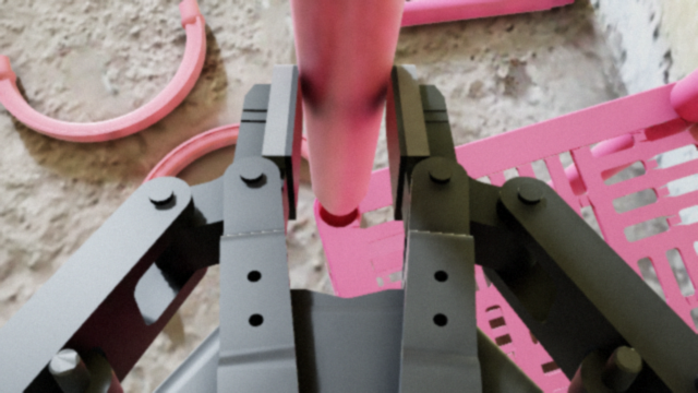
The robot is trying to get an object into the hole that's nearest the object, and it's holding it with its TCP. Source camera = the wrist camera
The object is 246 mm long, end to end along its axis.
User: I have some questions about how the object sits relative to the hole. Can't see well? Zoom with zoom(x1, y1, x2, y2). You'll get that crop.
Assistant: zoom(280, 120, 390, 230)
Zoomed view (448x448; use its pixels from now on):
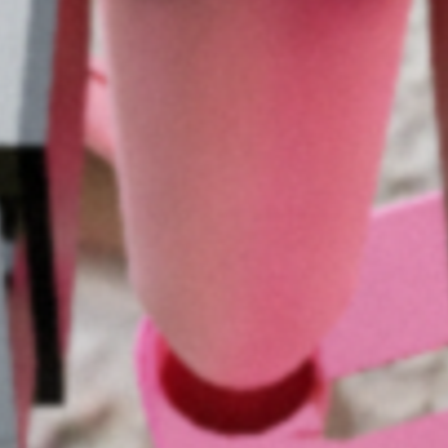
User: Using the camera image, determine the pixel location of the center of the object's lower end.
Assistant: (242, 313)
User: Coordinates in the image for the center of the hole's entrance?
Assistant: (237, 354)
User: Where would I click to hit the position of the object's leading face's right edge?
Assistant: (320, 313)
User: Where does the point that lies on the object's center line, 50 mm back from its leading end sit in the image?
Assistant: (247, 182)
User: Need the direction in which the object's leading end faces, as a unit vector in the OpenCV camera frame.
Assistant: [-0.02, 0.25, 0.97]
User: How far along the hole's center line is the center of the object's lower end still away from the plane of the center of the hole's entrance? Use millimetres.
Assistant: Unclear when looking along the axis: about 15 to 49 mm. A look from the side would settle it.
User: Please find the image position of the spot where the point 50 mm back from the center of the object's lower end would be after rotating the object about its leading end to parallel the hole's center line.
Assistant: (240, 201)
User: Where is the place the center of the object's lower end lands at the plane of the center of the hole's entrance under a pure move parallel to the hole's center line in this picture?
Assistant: (243, 366)
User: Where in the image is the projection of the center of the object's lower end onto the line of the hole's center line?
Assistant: (235, 299)
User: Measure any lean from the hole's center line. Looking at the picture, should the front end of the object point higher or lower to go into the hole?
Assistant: higher
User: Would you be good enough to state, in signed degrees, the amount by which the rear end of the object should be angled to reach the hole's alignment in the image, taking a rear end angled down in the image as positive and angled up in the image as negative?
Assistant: +2°
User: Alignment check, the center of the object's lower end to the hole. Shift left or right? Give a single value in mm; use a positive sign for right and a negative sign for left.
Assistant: -0.8
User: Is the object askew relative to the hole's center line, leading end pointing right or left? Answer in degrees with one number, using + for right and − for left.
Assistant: -1
